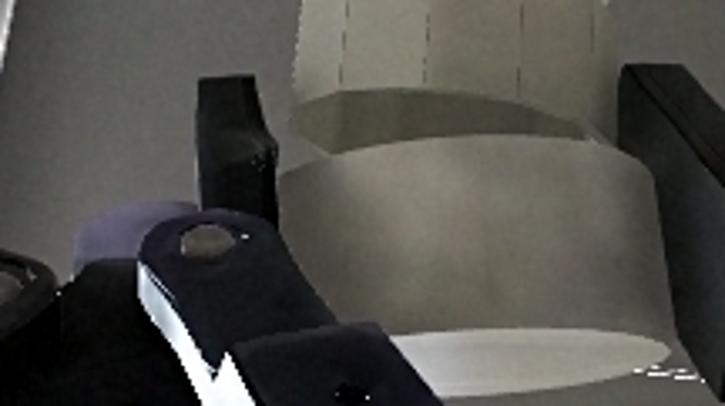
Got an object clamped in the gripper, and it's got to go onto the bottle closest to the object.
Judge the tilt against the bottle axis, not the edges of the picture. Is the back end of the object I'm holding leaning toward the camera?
Yes.
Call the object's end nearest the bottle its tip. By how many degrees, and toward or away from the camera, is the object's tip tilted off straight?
2 degrees, away from the camera.
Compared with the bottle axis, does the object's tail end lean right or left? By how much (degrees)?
10° right
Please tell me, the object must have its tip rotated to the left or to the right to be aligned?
To the right.
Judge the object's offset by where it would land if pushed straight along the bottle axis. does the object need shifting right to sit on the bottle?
no
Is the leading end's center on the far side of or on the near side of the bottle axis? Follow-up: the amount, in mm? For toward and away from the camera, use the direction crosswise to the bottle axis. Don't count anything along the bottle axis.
5.4 mm to the near side
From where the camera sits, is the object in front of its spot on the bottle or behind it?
in front
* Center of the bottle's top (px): (445, 141)
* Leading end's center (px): (447, 197)
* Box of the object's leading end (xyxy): [249, 133, 652, 246]
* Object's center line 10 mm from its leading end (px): (456, 286)
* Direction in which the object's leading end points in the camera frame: [-0.03, -0.90, 0.43]
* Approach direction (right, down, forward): [0.14, -0.92, 0.37]
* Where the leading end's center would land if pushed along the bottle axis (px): (452, 129)
